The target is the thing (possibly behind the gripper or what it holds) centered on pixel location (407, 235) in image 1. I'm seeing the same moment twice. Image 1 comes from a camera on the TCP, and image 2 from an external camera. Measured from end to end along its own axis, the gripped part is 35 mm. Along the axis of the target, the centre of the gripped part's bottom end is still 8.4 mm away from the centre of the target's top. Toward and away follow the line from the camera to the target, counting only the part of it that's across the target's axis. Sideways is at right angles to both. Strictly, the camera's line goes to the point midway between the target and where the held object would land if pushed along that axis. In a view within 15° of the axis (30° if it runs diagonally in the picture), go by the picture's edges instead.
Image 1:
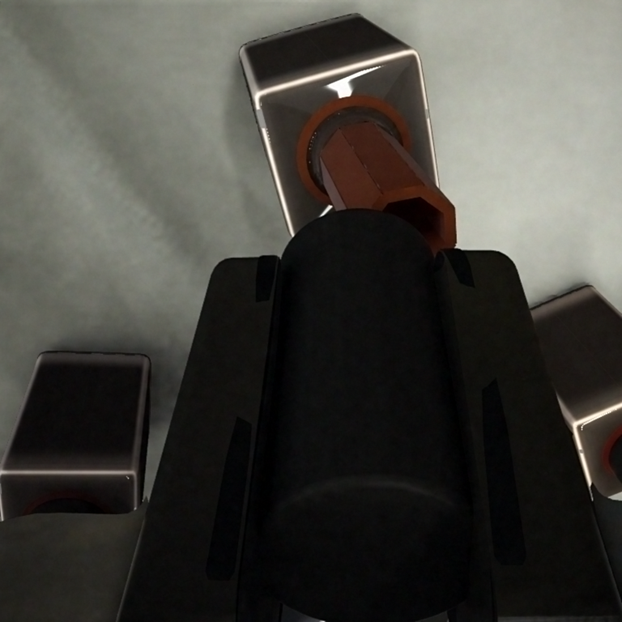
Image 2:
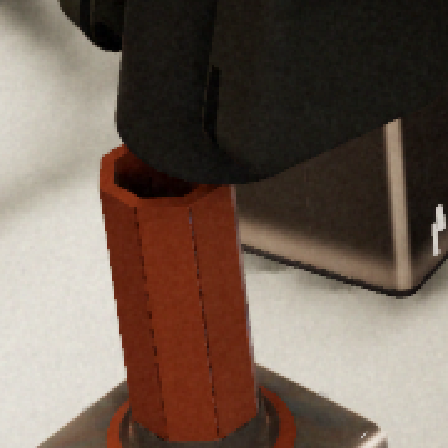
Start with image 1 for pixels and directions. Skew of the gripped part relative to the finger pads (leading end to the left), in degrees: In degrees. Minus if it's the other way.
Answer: +1
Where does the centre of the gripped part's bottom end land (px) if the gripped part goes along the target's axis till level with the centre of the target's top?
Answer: (342, 245)
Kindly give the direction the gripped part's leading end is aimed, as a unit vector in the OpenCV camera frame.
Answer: [0.02, -0.59, 0.80]
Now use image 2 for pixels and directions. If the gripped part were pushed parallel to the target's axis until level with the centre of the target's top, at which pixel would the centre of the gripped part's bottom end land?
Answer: (220, 202)
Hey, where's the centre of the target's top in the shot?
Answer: (164, 168)
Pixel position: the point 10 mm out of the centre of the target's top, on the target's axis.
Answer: (152, 79)
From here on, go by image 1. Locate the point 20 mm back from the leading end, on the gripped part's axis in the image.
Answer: (363, 408)
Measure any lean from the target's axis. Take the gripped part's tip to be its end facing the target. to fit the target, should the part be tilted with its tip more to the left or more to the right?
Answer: left
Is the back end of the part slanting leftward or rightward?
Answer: It slants leftward.
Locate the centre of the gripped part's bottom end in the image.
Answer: (356, 276)
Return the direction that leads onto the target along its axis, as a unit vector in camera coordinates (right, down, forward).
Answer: [-0.14, -0.49, 0.86]
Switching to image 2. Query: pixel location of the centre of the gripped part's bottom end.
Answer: (211, 126)
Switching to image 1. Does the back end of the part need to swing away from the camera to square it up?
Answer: No
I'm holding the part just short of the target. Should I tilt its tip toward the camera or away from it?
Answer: Away from the camera.
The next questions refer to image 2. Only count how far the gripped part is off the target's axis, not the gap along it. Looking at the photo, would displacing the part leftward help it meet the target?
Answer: Yes
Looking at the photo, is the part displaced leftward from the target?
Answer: No
